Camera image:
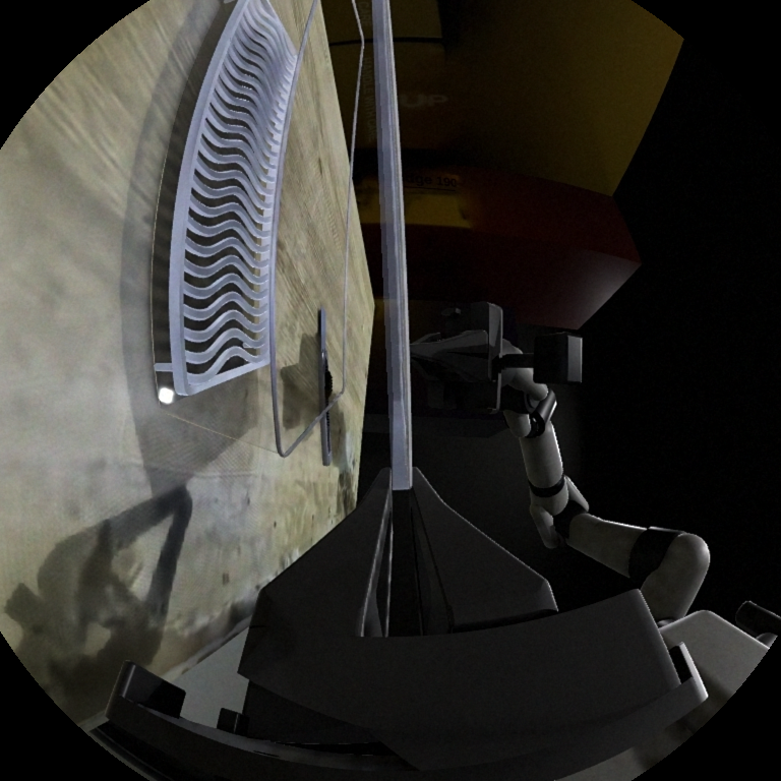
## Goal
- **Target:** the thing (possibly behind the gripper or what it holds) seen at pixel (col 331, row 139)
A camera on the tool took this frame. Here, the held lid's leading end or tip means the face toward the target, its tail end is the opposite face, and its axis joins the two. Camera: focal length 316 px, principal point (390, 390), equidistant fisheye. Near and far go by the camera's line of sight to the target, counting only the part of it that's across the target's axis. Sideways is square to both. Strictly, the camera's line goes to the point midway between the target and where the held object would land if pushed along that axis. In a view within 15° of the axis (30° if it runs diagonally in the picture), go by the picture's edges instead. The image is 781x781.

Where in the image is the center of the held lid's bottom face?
(380, 134)

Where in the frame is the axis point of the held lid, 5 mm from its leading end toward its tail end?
(391, 133)

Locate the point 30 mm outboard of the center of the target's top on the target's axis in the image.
(392, 136)

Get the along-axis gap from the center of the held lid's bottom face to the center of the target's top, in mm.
25 mm

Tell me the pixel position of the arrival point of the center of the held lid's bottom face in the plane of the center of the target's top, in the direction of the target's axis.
(328, 137)

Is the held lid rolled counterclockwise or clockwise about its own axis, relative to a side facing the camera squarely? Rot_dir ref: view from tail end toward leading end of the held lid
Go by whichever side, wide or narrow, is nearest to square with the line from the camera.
Clockwise

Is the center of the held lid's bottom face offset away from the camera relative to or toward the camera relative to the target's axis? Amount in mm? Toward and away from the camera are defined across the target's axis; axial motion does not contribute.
Toward, 4 mm

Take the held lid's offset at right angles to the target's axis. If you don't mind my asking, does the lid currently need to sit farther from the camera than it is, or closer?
farther

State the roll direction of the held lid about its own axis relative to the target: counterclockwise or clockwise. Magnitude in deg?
Counterclockwise, 1°

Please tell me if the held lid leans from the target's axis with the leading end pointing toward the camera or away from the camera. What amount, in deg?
Toward, 6°

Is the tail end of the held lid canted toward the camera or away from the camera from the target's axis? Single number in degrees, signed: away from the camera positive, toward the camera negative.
6
